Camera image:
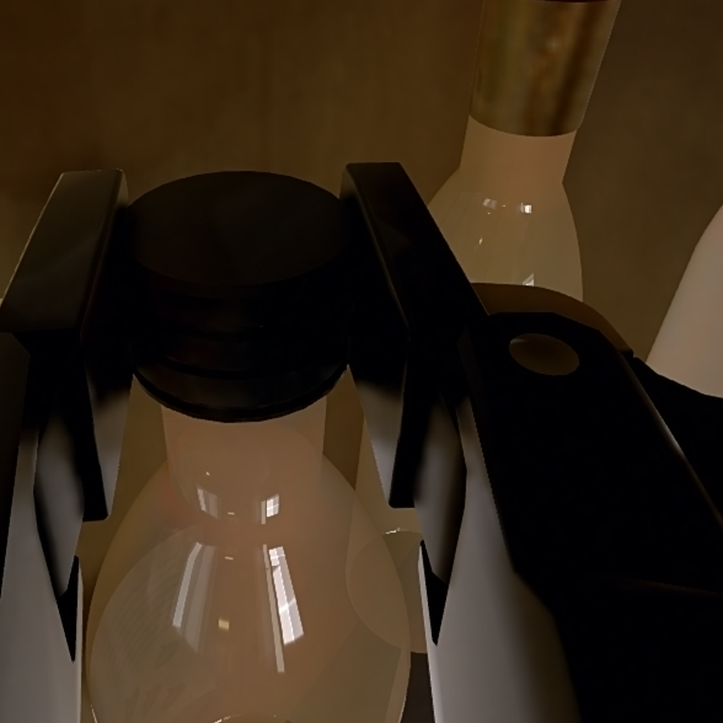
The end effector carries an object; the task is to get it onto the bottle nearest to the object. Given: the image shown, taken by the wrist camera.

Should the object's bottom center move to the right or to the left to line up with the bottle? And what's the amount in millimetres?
0 mm
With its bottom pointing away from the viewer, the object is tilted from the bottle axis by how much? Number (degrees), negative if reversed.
-2
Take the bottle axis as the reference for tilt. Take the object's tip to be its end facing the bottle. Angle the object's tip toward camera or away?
away
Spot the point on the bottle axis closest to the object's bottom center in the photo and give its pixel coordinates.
(242, 321)
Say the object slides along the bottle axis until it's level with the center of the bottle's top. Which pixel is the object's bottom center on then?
(242, 418)
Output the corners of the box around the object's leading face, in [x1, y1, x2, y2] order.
[128, 282, 351, 424]
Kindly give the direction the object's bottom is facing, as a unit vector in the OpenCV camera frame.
[0.00, 0.82, 0.57]
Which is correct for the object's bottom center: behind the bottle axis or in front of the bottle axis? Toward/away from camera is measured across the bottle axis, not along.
in front
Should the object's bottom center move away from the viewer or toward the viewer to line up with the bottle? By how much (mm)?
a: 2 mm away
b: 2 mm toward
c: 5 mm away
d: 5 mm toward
c
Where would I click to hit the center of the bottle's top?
(244, 395)
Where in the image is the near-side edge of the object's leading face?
(241, 424)
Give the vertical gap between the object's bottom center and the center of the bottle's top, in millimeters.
14 mm
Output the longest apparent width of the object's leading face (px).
223 px
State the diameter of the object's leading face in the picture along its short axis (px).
141 px
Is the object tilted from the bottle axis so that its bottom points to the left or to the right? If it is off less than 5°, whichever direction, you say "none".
none
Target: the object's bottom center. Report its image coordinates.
(240, 344)
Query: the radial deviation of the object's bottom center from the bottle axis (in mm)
5 mm
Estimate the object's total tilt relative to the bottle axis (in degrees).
2°
